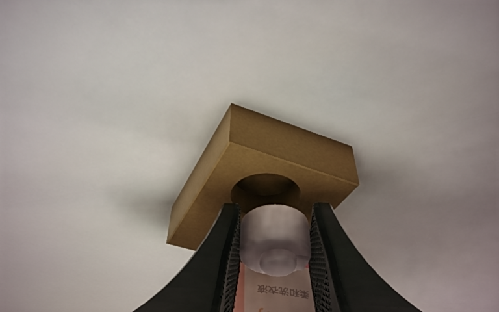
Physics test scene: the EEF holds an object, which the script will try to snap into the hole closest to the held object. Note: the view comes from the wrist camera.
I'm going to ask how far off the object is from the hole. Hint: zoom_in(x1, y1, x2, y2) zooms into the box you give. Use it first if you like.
zoom_in(200, 140, 350, 290)
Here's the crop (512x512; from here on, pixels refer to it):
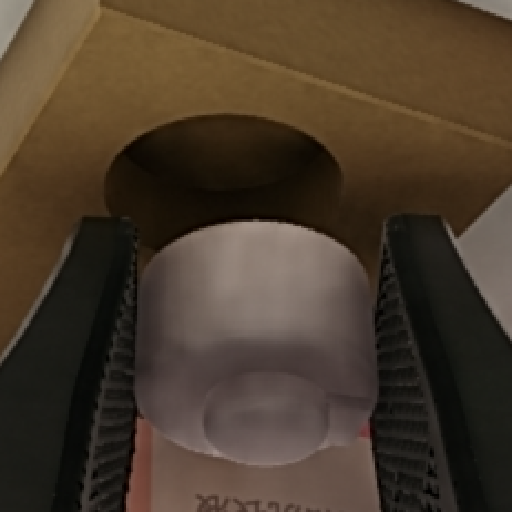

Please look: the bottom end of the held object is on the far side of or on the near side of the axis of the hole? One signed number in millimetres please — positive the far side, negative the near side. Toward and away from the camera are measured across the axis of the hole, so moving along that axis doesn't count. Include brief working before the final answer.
Leading end at x=253, y=286, hole at x=223, y=193
Gap along the axis ≈ 9.5 mm
Pushed straight in, it lands at x=251, y=217
Its miss has a component of 24.3 px to the far side
Scale that way ≈ 5.46 px/mm
Offset = 24.3 / 5.46 = 4.5 mm
=> 4.5

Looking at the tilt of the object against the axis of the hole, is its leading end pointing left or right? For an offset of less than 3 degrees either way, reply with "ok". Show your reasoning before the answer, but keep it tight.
Leading end at x=253, y=286
10 mm back along its center line: x=255, y=365
If it were straight, that would be at x=256, y=365
The difference has a component of 0.6 px left
At about 9.52 px/mm, that's 0.6 / 9.52 = 0.1 mm
Its back end leans asin(0.1 / 10) = 1° that way, so its leading end points right
=> ok

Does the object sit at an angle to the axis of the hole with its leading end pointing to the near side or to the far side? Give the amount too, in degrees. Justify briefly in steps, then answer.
If it were straight, the object would be seen about 55° from end-on
It's seen about 55° from end-on
Its back end leans 55 - 55 = 0°
=> 0 degrees
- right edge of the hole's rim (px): x=345, y=190
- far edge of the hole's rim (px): x=226, y=264
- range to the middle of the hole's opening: 17.8 cm
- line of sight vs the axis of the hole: 52 degrees
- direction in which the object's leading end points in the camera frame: [0.02, -0.73, 0.69]
